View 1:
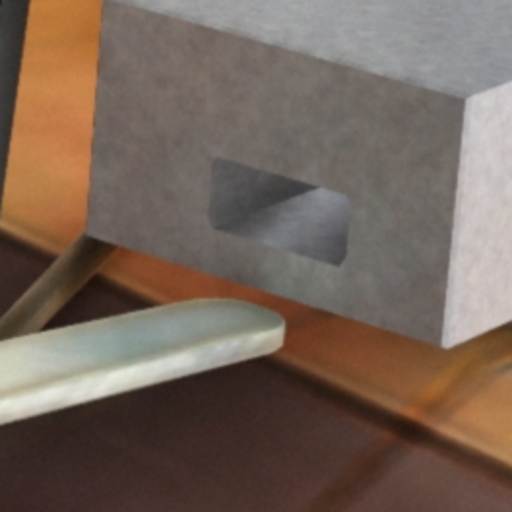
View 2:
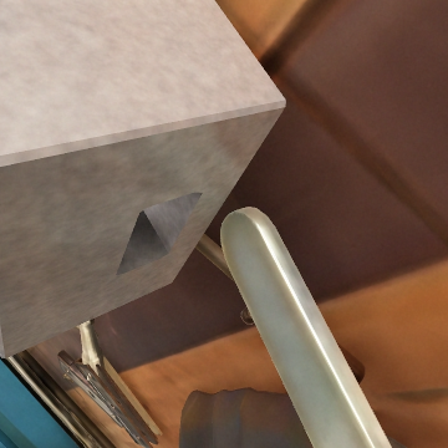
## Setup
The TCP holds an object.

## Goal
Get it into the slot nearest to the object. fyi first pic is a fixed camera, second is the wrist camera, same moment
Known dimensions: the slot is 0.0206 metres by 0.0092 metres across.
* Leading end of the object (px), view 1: [262, 318]
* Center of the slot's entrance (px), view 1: [278, 211]
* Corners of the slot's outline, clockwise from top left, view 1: [212, 155], [351, 196], [344, 269], [206, 226]
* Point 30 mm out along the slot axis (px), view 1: [131, 267]
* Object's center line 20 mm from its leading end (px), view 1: [156, 344]
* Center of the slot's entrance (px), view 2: [156, 236]
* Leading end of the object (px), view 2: [233, 213]
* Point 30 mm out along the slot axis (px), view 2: [266, 425]
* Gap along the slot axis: 1 mm
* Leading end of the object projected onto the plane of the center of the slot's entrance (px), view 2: [231, 209]
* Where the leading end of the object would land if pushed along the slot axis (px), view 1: [266, 317]

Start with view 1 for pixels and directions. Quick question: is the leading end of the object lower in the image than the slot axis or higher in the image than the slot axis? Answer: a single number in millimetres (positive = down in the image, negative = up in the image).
+11

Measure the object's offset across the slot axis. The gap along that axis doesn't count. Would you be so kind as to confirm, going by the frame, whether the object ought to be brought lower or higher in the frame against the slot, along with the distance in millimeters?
Higher, 11 mm

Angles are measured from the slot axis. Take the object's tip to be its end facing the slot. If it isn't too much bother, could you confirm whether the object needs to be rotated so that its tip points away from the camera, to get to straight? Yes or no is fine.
Yes

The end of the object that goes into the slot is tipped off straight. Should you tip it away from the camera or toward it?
away

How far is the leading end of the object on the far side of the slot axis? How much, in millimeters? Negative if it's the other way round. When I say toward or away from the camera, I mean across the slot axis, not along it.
+8

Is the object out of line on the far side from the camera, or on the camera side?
On the far side from the camera, 8 mm.

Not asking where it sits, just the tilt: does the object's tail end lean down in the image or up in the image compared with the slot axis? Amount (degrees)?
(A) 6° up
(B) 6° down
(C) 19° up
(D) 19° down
A

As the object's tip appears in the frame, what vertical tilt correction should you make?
Tip tilted up

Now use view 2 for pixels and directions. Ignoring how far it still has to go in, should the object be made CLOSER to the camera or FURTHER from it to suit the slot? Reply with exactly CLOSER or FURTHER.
CLOSER

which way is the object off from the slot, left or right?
right
